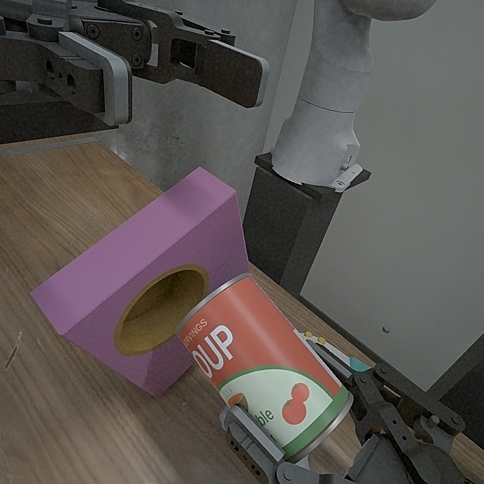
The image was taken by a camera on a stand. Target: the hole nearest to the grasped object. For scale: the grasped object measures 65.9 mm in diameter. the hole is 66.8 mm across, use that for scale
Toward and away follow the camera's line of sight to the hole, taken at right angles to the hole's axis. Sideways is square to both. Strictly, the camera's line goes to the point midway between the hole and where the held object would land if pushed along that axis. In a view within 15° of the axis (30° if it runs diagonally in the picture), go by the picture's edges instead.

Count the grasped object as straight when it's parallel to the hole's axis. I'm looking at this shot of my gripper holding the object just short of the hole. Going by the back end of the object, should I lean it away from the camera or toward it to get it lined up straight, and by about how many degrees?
Toward the camera, 13.8°

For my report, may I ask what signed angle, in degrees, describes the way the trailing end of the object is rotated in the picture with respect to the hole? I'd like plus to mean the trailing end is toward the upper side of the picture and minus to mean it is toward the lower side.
-8.3°

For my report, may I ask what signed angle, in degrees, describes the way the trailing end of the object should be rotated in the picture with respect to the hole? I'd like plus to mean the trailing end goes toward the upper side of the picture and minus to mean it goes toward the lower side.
+8.3°

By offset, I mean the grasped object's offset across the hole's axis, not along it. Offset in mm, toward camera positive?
-15.8 mm

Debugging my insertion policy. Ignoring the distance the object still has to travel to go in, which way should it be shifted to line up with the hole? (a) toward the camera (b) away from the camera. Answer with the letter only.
a

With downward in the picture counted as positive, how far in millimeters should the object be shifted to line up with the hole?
+25.8 mm

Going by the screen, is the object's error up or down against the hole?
The error is up on the screen.
